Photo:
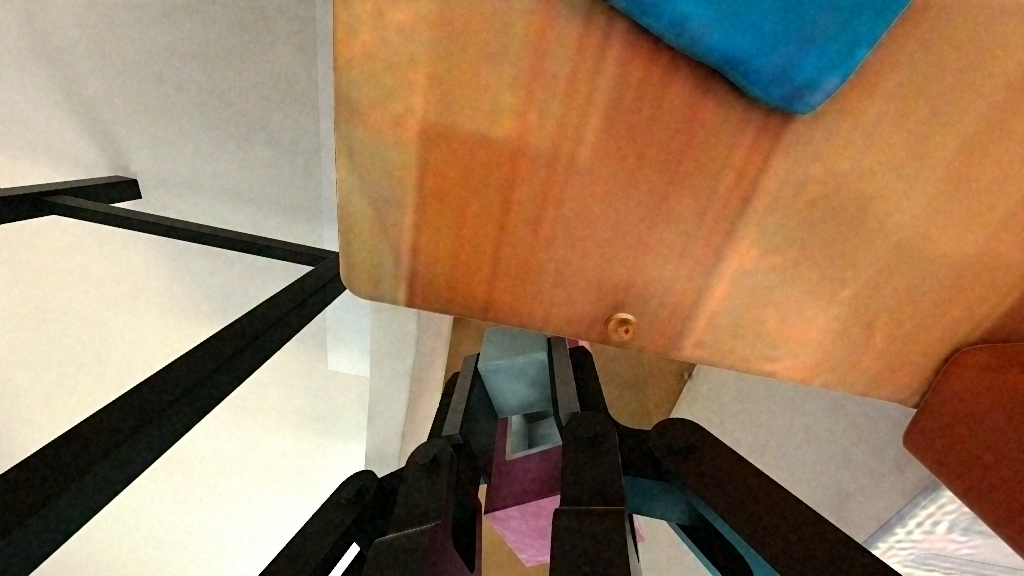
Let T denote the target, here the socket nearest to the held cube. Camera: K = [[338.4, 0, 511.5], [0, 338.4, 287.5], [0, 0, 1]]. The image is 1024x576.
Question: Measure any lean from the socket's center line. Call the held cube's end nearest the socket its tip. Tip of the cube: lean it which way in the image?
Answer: Right
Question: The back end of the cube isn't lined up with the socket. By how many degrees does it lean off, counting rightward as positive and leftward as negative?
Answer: +9.0°
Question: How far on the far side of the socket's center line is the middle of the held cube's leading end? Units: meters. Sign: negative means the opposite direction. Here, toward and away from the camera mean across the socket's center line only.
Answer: +0.0068
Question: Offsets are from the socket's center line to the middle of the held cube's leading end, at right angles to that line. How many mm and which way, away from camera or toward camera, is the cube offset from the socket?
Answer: 6.8 mm away from the camera.
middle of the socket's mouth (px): [542, 415]
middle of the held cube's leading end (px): [530, 390]
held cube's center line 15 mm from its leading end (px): [519, 358]
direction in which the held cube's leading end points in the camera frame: [0.29, 0.88, 0.39]
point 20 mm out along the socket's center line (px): [519, 376]
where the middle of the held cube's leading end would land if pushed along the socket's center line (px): [538, 403]
